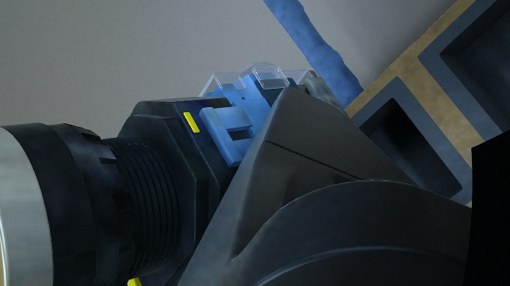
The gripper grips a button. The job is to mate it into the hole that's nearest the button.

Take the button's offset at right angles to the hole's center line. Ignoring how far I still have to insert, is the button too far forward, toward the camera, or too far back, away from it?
It's too far forward.
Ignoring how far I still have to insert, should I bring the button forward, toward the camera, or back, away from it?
I should bring it back.
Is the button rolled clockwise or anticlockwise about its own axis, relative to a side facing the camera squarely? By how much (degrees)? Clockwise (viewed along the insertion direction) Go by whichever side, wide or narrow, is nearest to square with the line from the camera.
Anticlockwise, 28°
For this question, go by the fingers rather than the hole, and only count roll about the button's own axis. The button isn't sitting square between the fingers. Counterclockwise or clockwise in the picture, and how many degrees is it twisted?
Clockwise, 6°
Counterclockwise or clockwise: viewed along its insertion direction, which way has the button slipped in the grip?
It has slipped clockwise in the grip.
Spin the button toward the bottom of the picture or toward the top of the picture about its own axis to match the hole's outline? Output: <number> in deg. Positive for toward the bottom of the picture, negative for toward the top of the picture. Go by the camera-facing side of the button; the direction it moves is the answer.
1
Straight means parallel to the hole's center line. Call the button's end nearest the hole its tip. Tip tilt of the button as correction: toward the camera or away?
As correction, the tip should be tilted 10° away from the camera.
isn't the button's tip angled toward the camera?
yes
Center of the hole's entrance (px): x=373, y=185
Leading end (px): x=304, y=167
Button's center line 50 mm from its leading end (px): x=68, y=217
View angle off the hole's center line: 29°
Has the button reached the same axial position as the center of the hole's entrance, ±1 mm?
No
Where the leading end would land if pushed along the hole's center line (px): x=378, y=153
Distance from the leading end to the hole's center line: 0.82 cm
